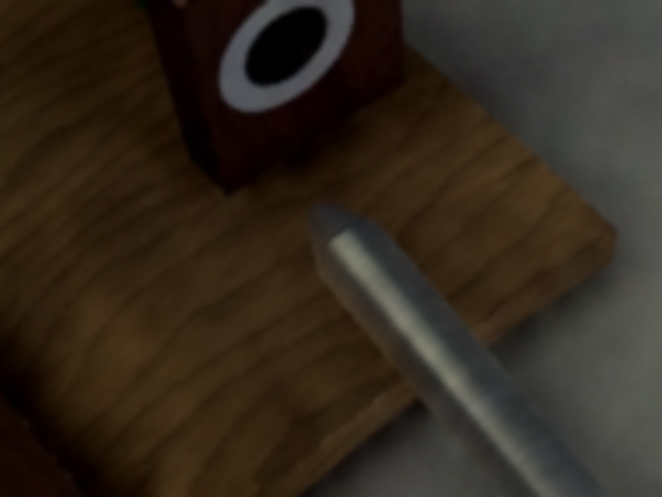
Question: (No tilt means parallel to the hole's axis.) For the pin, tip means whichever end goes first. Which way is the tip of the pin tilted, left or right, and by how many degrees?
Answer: Right, 4 degrees
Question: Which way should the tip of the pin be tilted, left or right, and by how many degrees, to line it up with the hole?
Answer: Left, 4 degrees
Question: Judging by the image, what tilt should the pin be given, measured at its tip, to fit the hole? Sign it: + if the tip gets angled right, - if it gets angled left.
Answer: -4°
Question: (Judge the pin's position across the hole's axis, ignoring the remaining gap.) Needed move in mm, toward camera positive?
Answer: -7.6 mm
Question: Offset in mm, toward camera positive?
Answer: 7.6 mm
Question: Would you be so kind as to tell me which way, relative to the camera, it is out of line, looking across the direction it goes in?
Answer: Toward the camera
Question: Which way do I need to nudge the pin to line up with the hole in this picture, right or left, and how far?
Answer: Right, 12.3 mm
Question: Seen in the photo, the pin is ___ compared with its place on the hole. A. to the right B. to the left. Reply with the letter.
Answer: B
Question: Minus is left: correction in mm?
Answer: 12.3 mm
